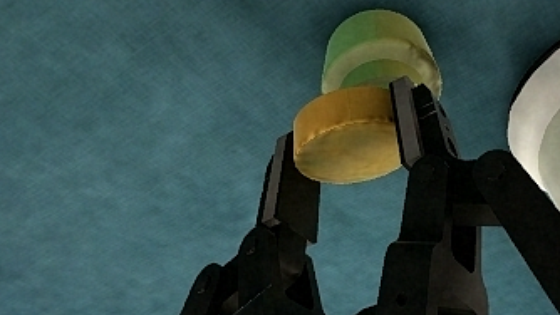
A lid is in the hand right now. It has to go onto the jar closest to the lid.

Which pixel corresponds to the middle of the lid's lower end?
(352, 121)
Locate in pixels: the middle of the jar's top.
(385, 115)
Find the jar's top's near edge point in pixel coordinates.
(382, 76)
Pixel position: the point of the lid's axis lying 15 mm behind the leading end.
(358, 156)
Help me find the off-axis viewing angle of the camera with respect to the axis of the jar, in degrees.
41.0°
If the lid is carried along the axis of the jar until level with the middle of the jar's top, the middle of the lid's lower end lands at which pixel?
(352, 103)
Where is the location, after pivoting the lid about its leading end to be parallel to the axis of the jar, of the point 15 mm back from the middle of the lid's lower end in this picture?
(353, 149)
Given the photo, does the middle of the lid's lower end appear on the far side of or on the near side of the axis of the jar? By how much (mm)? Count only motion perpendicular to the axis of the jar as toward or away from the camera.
Near side, 8.3 mm
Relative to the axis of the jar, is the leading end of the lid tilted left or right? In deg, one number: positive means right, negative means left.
-5.6
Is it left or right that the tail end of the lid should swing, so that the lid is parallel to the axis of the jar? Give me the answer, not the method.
Left
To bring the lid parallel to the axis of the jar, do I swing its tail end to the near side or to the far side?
Near side
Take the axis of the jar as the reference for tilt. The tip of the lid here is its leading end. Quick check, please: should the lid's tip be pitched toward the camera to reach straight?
No
